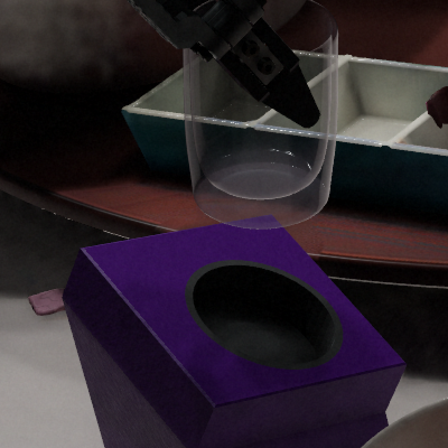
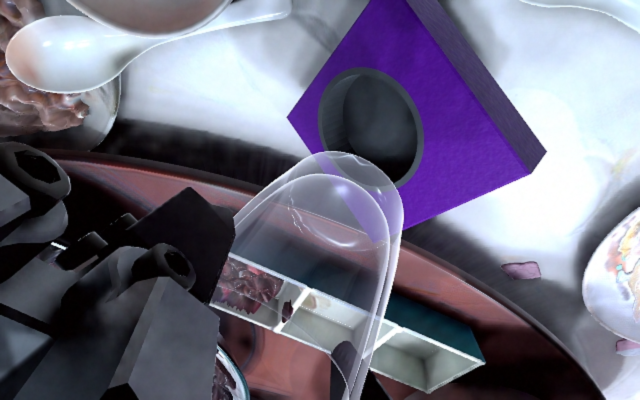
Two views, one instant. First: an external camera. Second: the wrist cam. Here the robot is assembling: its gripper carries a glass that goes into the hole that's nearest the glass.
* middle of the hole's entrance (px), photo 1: (264, 313)
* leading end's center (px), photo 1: (261, 195)
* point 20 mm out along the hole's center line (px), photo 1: (281, 271)
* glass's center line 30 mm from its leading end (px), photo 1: (260, 122)
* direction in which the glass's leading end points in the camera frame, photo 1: [-0.01, 0.86, 0.50]
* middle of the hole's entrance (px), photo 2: (364, 134)
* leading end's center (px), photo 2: (342, 205)
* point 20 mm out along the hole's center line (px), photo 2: (338, 148)
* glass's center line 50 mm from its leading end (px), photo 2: (285, 301)
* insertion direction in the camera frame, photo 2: [0.66, -0.43, 0.62]
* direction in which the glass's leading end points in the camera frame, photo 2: [0.38, -0.53, 0.76]
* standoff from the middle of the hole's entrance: 38 mm
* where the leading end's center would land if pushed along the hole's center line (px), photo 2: (392, 170)
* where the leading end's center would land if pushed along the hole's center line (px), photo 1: (228, 276)

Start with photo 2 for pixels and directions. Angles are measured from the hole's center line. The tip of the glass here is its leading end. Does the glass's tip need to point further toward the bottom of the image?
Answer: Yes

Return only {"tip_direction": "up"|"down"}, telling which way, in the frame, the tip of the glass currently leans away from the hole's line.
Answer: {"tip_direction": "up"}

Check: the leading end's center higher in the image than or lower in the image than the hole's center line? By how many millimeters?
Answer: lower, 22 mm

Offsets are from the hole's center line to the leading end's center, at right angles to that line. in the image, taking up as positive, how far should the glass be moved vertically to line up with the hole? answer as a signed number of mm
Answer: +22 mm

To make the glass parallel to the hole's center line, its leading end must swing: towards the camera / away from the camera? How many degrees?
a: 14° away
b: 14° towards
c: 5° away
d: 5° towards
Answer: b

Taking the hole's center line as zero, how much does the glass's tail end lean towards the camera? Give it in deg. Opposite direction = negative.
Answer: +14

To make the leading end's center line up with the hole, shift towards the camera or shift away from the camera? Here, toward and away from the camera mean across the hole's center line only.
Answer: away

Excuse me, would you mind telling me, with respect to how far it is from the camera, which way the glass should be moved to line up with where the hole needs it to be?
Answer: Farther from the camera
